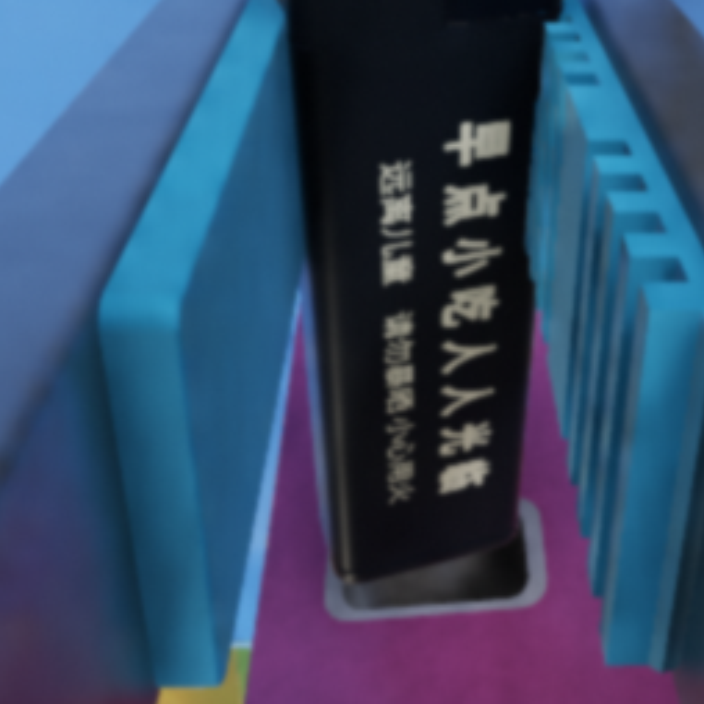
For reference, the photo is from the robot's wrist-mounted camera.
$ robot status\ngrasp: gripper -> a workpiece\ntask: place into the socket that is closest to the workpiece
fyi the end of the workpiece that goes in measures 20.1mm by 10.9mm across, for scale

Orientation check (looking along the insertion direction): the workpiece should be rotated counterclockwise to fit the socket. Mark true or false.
False
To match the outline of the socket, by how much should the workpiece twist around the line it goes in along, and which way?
Clockwise, 16.5°.
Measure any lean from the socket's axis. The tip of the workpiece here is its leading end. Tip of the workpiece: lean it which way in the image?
Right
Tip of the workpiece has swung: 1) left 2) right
1
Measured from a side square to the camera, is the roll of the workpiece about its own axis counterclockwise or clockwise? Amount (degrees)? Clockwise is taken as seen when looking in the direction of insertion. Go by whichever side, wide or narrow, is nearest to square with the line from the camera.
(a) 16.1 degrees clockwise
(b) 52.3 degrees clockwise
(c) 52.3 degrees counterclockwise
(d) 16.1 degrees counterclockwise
d
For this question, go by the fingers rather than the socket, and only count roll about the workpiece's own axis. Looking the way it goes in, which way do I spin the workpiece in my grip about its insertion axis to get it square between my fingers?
Clockwise
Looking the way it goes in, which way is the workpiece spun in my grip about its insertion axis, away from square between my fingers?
Counterclockwise
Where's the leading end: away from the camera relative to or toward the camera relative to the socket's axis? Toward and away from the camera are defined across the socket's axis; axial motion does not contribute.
toward
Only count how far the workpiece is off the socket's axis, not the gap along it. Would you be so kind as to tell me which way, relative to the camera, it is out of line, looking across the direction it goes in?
Toward the camera
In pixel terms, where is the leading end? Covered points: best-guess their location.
(418, 526)
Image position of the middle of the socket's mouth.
(434, 556)
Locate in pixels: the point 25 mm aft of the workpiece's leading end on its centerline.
(417, 361)
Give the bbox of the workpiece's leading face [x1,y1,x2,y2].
[316, 466, 523, 594]
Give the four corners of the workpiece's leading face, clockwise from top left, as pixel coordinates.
(316, 508), (489, 466), (523, 545), (337, 594)
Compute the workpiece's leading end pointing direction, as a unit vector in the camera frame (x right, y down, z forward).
[-0.01, 0.81, 0.58]
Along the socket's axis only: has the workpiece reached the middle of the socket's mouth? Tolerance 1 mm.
no
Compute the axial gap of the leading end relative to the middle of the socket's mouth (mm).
9.9
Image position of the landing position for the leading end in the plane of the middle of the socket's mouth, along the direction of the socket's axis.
(429, 578)
